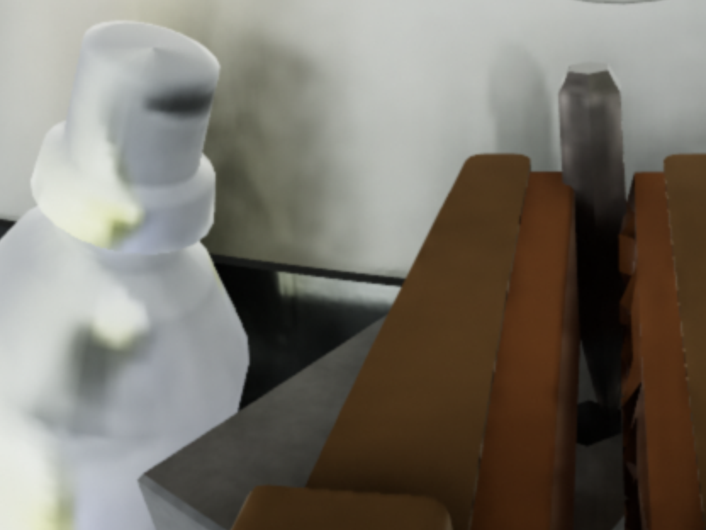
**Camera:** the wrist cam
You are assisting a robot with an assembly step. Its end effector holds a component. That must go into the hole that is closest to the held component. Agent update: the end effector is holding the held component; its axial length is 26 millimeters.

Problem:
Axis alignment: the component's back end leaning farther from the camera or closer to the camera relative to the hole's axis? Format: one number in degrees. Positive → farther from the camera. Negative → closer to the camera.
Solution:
0
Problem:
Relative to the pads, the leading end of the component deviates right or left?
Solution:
Right
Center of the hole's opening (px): (587, 422)
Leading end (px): (609, 414)
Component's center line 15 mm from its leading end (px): (597, 231)
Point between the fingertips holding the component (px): (598, 246)
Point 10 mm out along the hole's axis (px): (579, 306)
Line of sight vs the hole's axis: 53°
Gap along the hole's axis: 0.6 mm
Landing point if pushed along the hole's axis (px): (609, 421)
